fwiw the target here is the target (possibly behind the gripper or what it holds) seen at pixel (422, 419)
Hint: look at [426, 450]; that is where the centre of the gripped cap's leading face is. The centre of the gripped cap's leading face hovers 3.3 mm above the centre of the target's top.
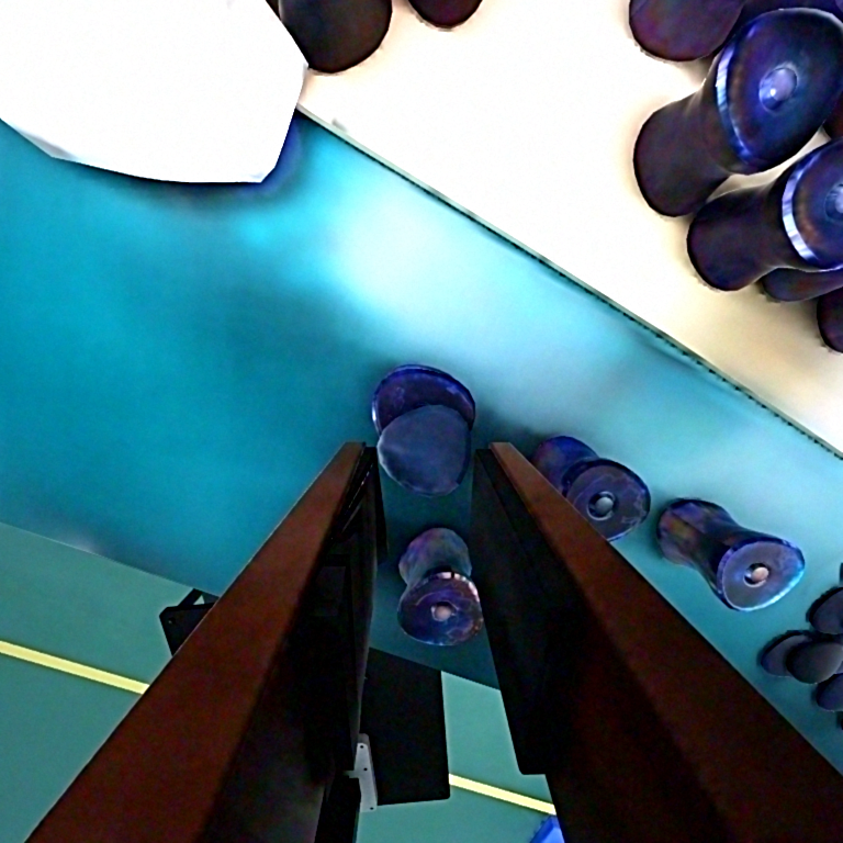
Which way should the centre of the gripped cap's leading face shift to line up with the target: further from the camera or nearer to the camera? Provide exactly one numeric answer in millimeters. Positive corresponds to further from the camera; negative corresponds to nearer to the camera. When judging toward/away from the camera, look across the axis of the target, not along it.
-6.2
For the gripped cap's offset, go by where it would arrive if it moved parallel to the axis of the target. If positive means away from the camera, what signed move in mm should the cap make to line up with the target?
-6.2 mm
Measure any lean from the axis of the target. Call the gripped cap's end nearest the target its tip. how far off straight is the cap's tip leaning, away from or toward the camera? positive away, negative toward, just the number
+5.8°
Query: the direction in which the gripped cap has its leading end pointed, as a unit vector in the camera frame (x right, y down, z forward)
[-0.03, -0.12, 0.99]
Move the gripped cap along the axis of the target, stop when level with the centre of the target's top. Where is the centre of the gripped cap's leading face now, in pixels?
[426, 445]
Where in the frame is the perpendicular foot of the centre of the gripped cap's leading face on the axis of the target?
[422, 422]
